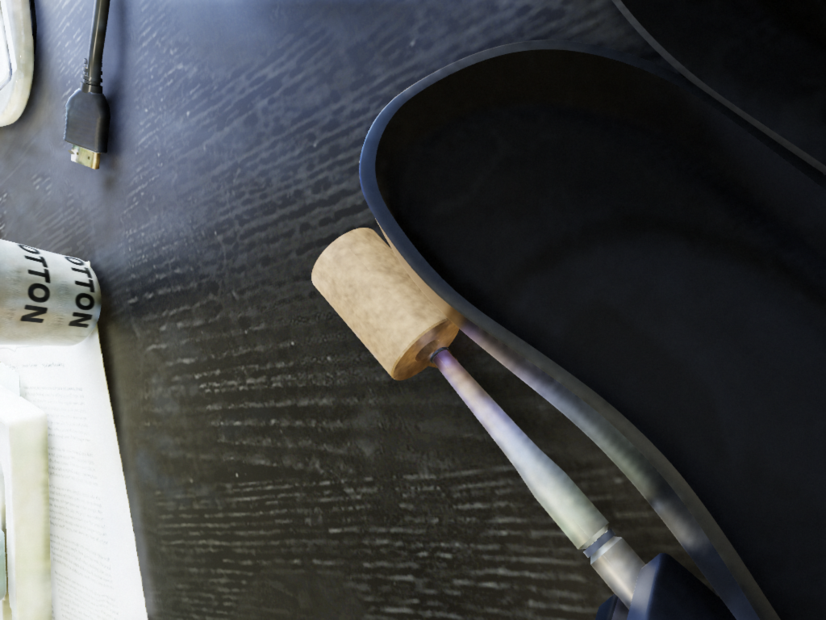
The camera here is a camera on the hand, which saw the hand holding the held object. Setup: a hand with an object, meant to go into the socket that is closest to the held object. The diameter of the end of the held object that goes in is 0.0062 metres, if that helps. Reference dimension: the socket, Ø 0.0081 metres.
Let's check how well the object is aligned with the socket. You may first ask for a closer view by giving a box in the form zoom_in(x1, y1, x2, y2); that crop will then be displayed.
zoom_in(370, 320, 510, 460)
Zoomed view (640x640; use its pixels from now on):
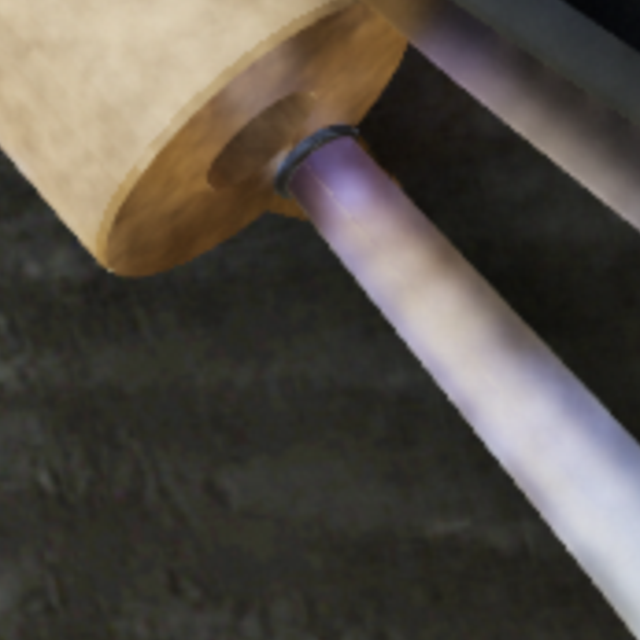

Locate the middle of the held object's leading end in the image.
x=311, y=156

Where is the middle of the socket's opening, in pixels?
x=261, y=140

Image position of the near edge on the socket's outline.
x=245, y=124

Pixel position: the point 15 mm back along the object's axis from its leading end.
x=470, y=341

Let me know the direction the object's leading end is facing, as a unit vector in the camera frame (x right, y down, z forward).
[-0.58, -0.68, 0.45]

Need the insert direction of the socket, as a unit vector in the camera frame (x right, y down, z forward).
[-0.63, -0.68, 0.37]

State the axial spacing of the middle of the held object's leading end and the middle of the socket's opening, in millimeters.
0

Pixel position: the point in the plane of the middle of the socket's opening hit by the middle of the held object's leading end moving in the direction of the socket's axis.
x=307, y=152

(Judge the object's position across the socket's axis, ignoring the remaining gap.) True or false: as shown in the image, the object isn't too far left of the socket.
True

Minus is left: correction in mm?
-2 mm

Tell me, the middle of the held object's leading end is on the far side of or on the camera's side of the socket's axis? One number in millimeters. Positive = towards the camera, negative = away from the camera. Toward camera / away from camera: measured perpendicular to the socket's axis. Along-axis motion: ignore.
-8

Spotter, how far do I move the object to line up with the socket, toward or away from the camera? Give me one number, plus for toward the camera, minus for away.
+8 mm

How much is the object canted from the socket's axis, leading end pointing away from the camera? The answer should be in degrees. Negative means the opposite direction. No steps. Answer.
5

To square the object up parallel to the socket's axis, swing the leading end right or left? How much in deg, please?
2 deg left

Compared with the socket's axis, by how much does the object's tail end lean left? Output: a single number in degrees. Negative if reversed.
2

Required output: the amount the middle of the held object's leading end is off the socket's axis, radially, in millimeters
8
